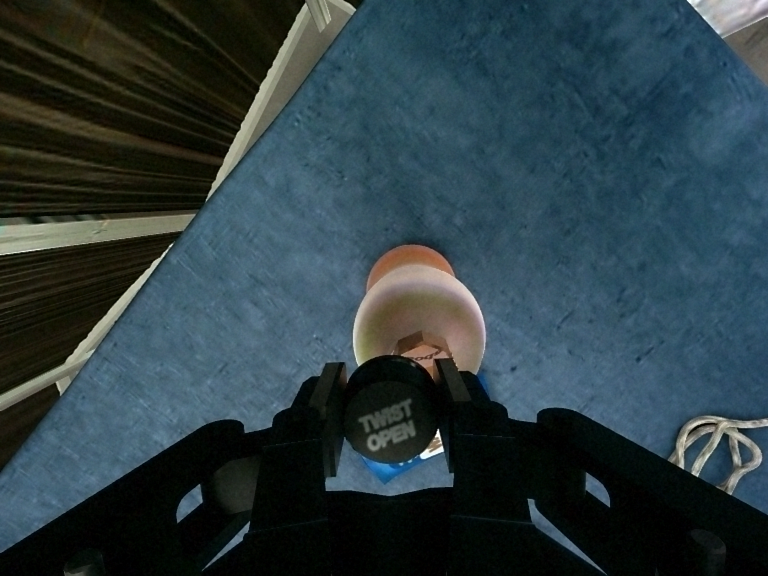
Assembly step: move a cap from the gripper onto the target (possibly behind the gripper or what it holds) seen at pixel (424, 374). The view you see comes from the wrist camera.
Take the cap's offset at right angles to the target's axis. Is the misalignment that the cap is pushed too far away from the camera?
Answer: Yes

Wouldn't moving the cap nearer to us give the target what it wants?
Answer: Yes

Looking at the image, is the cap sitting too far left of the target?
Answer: Yes
